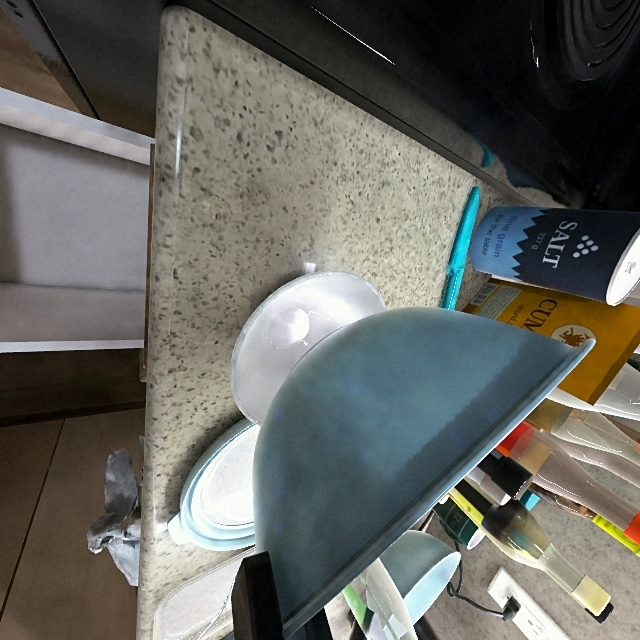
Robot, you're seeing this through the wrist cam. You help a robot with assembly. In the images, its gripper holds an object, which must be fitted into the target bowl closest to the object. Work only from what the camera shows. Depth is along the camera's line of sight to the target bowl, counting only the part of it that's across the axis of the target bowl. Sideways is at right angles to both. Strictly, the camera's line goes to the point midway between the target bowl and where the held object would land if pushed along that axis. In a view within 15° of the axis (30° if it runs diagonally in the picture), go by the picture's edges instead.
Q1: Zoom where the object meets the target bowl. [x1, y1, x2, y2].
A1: [160, 180, 510, 530]
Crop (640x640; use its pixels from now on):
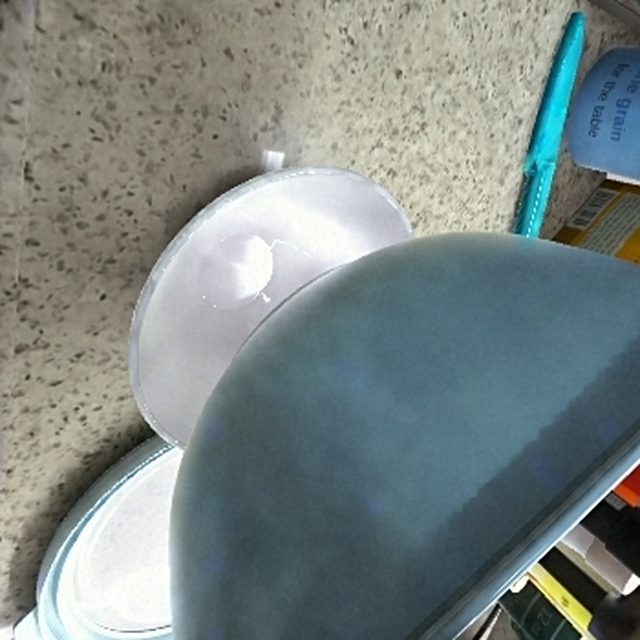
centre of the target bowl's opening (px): [292, 327]
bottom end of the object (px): [318, 346]
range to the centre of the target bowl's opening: 20.2 cm
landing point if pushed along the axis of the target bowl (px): [288, 318]
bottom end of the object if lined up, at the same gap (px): [323, 355]
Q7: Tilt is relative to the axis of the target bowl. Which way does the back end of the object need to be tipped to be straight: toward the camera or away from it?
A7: The back end needs to be tipped toward the camera.
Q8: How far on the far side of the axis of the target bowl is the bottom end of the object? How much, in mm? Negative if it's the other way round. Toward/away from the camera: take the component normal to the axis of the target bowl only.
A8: -5
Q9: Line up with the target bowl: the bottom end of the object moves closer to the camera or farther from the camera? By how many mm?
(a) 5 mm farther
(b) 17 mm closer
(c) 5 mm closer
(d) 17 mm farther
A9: a
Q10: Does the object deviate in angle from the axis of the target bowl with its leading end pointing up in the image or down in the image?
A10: up
